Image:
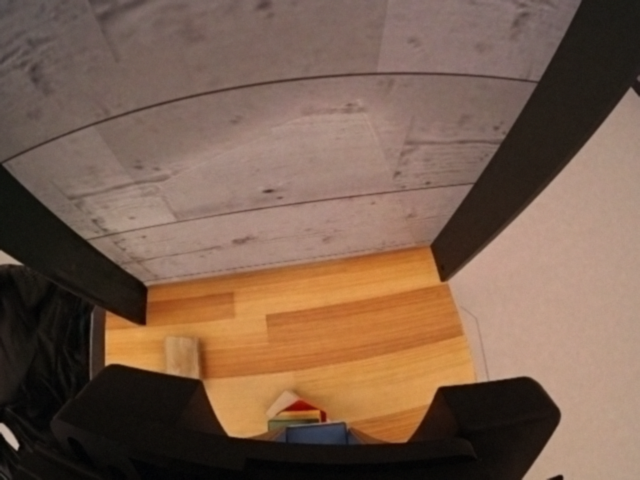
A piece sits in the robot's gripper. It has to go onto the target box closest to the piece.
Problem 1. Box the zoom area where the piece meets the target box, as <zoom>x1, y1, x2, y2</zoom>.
<zoom>220, 320, 380, 480</zoom>
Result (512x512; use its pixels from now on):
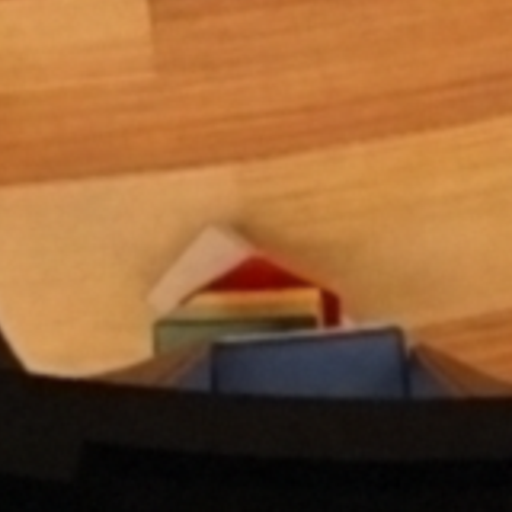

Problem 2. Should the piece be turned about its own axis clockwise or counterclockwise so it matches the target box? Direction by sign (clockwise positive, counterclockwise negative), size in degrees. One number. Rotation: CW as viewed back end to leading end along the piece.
2

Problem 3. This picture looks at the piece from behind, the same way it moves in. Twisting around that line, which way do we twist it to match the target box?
Clockwise.
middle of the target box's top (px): (238, 395)
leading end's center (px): (313, 415)
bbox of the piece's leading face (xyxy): [220, 322, 408, 505]
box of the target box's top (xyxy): [151, 315, 327, 470]
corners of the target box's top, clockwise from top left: (151, 321), (316, 315), (327, 466), (160, 470)
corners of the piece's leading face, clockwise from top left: (220, 336), (389, 322), (408, 489), (236, 505)
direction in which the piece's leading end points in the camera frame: [-0.01, 0.52, 0.86]

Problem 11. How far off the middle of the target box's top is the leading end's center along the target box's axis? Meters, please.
Unclear from nearly end-on: about 0.0000 to 0.0130 m. A look from the side would help.
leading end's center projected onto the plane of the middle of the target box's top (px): (313, 407)
